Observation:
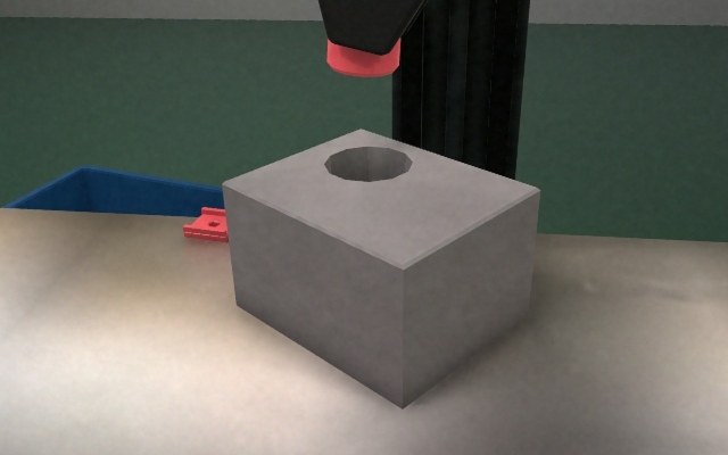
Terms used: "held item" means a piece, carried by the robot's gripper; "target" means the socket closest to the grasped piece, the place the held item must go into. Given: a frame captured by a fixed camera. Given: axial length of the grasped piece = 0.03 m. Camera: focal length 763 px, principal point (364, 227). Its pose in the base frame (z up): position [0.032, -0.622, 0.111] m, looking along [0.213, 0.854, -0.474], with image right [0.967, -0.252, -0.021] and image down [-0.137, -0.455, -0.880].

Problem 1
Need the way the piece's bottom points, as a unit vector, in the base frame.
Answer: [-0.07, 0.01, -1.00]
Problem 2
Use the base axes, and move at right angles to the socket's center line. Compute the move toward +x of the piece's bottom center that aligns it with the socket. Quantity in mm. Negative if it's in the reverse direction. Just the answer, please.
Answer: -1.1
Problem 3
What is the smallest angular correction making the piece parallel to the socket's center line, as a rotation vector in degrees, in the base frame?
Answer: [-1, -4, 0]
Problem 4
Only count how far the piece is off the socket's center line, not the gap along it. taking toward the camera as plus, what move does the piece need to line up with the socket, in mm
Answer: +7.8 mm
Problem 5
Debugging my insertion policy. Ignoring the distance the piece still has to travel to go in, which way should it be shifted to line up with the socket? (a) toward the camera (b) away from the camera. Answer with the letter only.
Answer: a
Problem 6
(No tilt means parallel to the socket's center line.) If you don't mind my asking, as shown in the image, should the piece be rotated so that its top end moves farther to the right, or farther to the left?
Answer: Its top end should move 4° farther to the left.
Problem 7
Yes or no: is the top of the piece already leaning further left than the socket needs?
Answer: no
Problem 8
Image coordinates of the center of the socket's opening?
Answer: (368, 163)
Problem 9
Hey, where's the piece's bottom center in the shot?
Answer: (362, 67)
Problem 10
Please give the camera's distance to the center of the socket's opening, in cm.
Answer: 19.1 cm
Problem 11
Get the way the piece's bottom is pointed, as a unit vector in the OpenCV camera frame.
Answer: [-0.05, 0.88, 0.47]
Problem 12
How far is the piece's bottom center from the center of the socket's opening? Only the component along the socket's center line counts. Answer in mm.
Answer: 22.1 mm
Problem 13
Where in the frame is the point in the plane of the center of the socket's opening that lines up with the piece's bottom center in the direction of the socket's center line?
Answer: (364, 151)
